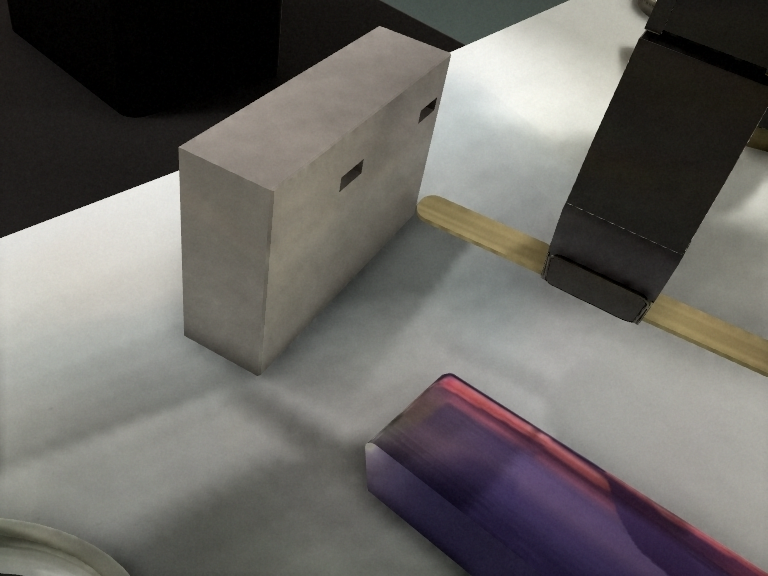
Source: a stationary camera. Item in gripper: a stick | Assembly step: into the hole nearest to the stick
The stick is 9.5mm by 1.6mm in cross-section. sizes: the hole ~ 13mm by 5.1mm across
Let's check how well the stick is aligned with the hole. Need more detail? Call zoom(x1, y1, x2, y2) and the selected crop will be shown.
zoom(310, 30, 570, 290)
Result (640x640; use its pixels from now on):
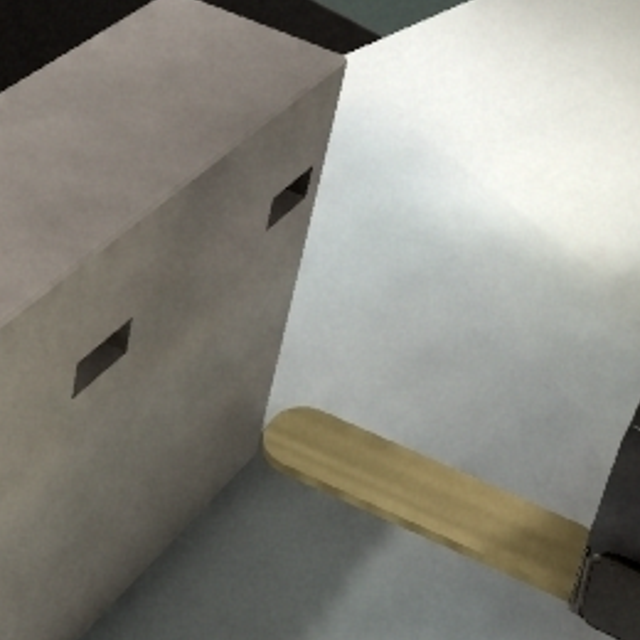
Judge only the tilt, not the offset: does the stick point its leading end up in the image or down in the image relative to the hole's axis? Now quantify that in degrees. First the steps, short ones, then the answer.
Leading end at [269, 426]
30 mm back along its center line: [505, 531]
If it were straight, that would be at [505, 532]
The difference has a component of 0.4 px up in the image
At about 9.04 px/mm, that's 0.4 / 9.04 = 0.0 mm
Its tail end leans asin(0.0 / 30) = 0° that way
So: 0 degrees
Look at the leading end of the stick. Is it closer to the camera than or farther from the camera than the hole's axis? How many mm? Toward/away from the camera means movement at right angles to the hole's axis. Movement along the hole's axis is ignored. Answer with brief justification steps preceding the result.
Leading end at [269, 426], hole at [102, 357]
Gap along the axis ≈ 21.7 mm
Pushed straight in, it lands at [108, 354]
Its miss has a component of 4.5 px farther from the camera
Scale that way ≈ 3.01 px/mm
Offset = 4.5 / 3.01 = 1.5 mm
So: 1.5 mm farther
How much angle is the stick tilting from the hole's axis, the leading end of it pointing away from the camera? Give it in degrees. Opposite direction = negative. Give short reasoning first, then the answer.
Leading end at [269, 426]
30 mm back along its center line: [505, 531]
If it were straight, that would be at [505, 532]
The difference has a component of 0.7 px closer to the camera
At about 1.14 px/mm, that's 0.7 / 1.14 = 0.6 mm
Its tail end leans asin(0.6 / 30) = 1° that way, so its leading end points farther from the camera
So: 1
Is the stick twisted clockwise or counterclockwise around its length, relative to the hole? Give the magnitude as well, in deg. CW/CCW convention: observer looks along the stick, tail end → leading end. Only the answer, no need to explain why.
14 degrees counterclockwise
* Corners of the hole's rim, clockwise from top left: [77, 363], [132, 316], [126, 352], [71, 399]
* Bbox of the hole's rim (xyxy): [71, 316, 132, 399]
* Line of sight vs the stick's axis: 74 degrees
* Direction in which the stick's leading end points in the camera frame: [-0.86, -0.42, 0.28]
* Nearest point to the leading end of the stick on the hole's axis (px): [263, 430]
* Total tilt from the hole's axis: 1 degree
